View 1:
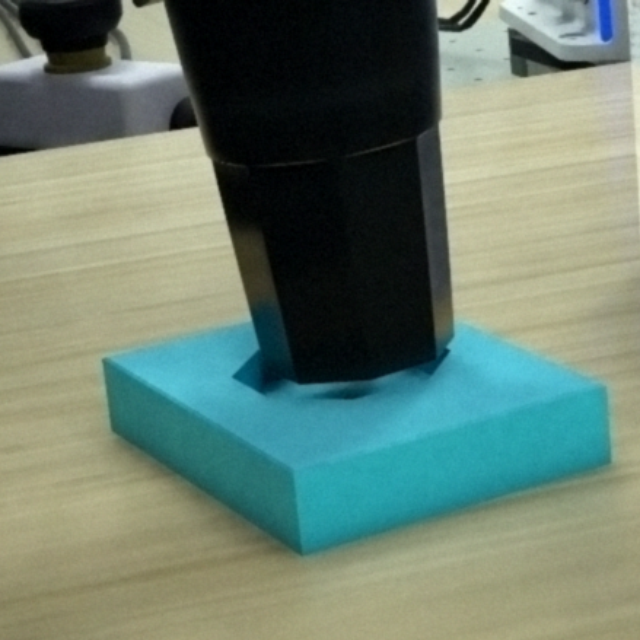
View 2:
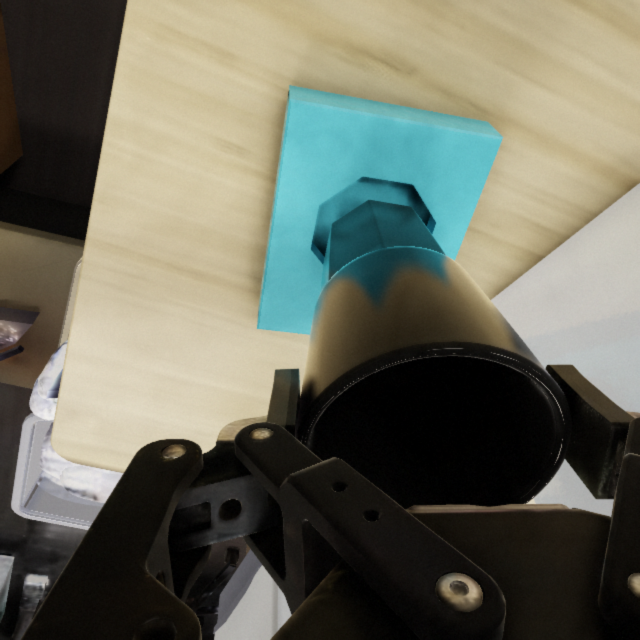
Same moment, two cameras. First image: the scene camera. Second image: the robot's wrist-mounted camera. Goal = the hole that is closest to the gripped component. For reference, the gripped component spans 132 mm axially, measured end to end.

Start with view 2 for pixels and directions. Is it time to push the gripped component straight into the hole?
No. Swing the gripped component's back end 4 degrees to the far side, pivoting on its leading end. Move the gripped component 0.007 m to the near side. Then push it straight in.
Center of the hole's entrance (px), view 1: [341, 363]
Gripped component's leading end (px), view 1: [360, 354]
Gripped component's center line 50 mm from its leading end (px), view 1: [332, 181]
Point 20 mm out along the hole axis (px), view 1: [334, 296]
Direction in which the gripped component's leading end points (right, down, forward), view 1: [0.15, 0.95, 0.28]
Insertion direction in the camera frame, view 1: [0.08, 0.95, 0.32]
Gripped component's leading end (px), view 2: [377, 250]
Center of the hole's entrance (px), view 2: [372, 236]
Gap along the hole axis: 0.003 m
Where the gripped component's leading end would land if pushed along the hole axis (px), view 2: [376, 247]
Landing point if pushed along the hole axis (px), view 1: [361, 365]
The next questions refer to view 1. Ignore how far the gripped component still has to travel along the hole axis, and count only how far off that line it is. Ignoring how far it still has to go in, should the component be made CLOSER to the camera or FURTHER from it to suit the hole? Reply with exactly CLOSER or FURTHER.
FURTHER
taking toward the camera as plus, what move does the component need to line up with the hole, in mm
-4 mm
